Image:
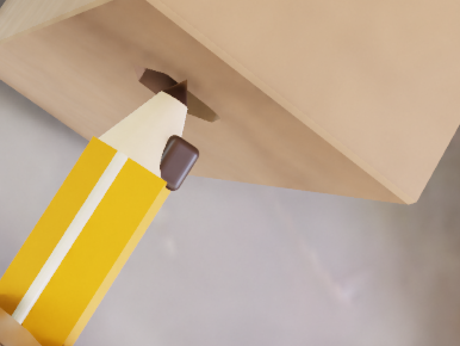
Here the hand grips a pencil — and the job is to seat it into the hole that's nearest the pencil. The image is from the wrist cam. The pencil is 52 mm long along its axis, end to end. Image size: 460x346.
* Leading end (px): [187, 79]
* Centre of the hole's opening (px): [174, 94]
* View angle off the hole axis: 76.6°
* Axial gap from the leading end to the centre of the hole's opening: 0.0 mm
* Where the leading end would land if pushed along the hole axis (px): [187, 79]
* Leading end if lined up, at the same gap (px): [174, 94]
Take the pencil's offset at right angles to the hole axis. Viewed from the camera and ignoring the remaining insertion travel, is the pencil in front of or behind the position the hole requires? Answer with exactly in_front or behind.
in_front
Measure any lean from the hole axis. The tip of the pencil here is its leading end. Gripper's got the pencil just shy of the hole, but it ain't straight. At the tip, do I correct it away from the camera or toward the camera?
Away
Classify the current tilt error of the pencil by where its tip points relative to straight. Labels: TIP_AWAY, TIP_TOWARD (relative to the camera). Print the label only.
TIP_TOWARD
